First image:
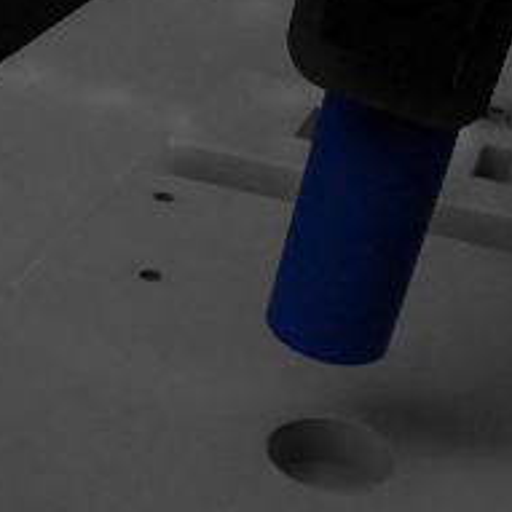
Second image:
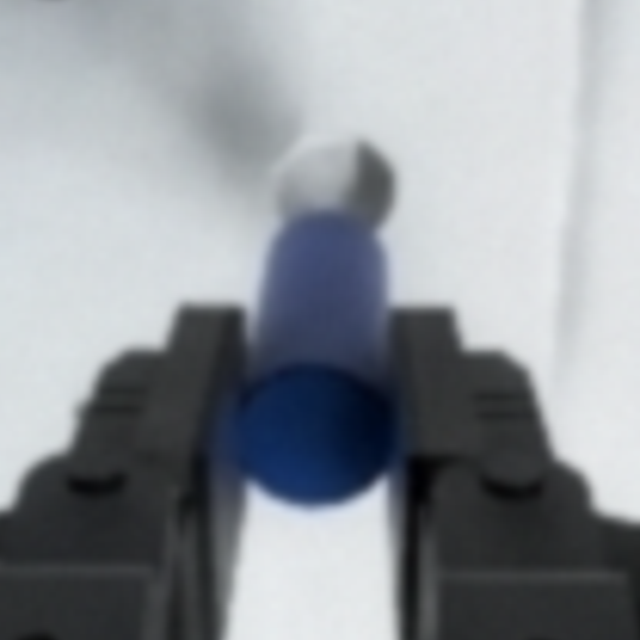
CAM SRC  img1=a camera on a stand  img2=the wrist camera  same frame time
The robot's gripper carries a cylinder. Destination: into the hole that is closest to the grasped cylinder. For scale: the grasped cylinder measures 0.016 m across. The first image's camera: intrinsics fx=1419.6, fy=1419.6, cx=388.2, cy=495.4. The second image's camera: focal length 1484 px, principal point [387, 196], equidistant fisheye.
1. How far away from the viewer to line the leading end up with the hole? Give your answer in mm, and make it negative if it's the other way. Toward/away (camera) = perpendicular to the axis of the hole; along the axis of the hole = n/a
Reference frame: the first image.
-1
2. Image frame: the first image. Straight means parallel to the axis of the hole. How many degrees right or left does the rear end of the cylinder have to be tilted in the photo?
7.0° left.
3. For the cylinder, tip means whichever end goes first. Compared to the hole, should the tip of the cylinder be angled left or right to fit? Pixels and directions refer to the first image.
Right.
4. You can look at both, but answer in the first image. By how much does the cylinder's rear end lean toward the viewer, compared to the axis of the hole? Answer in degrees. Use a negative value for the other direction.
0.7
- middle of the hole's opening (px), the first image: [332, 452]
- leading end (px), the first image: [326, 332]
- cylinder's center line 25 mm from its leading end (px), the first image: [380, 151]
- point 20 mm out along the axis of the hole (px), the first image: [354, 319]
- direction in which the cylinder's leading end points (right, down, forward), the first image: [-0.28, 0.78, 0.56]
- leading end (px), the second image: [326, 268]
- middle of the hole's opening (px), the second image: [332, 190]
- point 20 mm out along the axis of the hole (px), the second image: [328, 256]
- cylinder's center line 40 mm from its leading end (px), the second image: [316, 401]
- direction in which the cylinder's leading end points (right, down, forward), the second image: [-0.01, -0.30, 0.95]
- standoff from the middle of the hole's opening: 17 mm
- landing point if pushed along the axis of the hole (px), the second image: [329, 212]
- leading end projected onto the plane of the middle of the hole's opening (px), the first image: [308, 445]
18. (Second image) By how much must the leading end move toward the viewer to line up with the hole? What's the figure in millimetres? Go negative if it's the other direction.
3
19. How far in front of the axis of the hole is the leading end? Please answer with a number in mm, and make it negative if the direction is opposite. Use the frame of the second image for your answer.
-3
